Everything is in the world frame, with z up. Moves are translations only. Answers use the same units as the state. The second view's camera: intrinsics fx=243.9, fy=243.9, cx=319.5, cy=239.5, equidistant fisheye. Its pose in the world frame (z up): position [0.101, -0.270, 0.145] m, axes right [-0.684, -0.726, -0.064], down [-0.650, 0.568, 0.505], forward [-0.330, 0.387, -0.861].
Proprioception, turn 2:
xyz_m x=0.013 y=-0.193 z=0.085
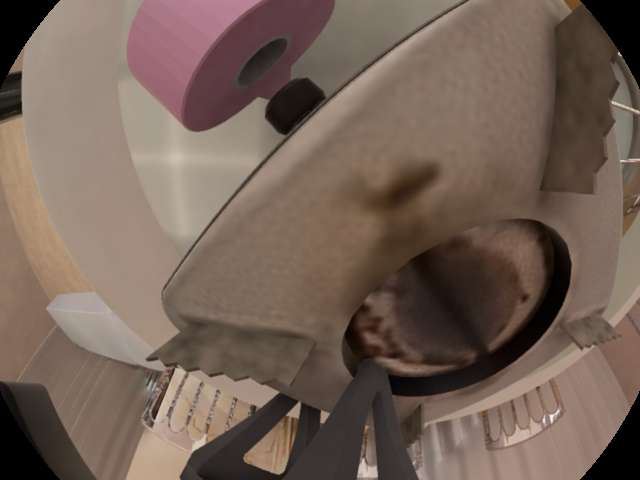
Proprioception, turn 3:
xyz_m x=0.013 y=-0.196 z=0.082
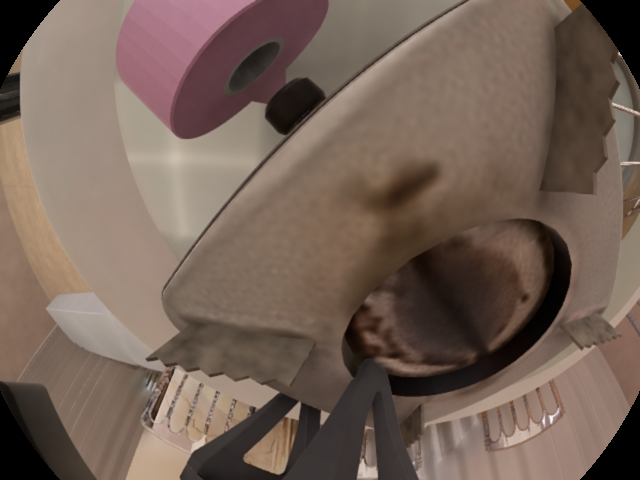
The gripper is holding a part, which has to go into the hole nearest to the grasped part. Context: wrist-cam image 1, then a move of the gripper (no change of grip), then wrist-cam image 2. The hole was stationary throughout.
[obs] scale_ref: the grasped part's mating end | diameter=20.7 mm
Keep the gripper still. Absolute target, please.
x=0.013 y=-0.196 z=0.082
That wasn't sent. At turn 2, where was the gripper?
x=0.013 y=-0.193 z=0.085
